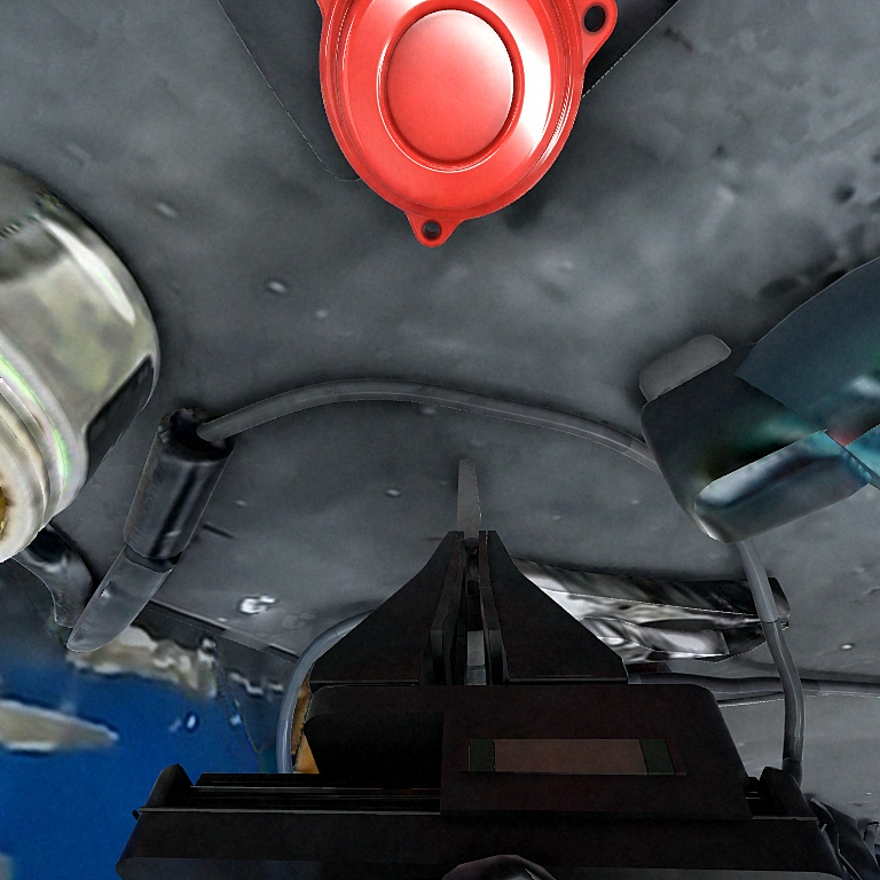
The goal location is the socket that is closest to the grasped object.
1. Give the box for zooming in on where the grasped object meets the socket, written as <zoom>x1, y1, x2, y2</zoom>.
<zoom>410, 520, 530, 640</zoom>
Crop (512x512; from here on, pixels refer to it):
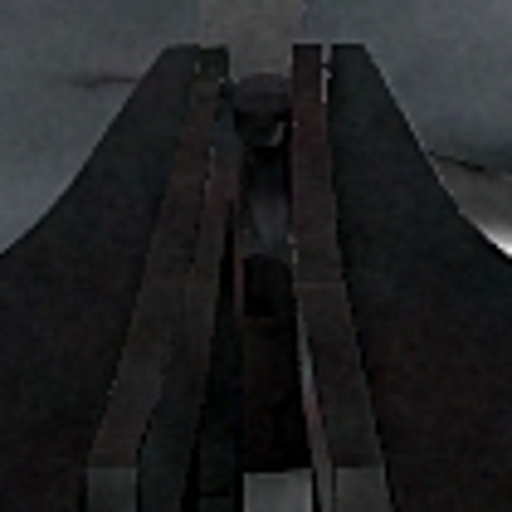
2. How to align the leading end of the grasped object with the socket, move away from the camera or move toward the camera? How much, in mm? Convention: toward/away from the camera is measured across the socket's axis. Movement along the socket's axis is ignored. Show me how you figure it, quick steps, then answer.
Leading end at [277, 234], socket at [259, 285]
Gap along the axis ≈ 2.3 mm
Pushed straight in, it lands at [279, 251]
Its miss has a component of 32.4 px away from the camera
Scale that way ≈ 10.86 px/mm
Offset = 32.4 / 10.86 = 3.0 mm
Final answer: Toward, 3.0 mm
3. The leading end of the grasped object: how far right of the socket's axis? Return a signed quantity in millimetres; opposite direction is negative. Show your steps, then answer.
Leading end at [277, 234], socket at [259, 285]
Gap along the axis ≈ 2.3 mm
Pushed straight in, it lands at [279, 251]
Its miss has a component of 22.4 px right
Scale that way ≈ 12.78 px/mm
Offset = 22.4 / 12.78 = 1.8 mm
Final answer: 1.8
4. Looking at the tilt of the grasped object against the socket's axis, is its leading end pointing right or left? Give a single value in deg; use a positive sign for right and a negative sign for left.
0
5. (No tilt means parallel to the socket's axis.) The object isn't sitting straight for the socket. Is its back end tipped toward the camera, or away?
Away
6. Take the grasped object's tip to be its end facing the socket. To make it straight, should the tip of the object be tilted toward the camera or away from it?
The tip should be tilted 15° away from the camera.
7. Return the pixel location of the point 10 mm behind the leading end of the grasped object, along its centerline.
[267, 130]
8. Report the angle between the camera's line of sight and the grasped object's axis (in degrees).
51°
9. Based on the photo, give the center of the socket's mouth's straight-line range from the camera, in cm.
18.3 cm
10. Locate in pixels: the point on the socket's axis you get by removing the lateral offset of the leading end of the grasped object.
[258, 268]
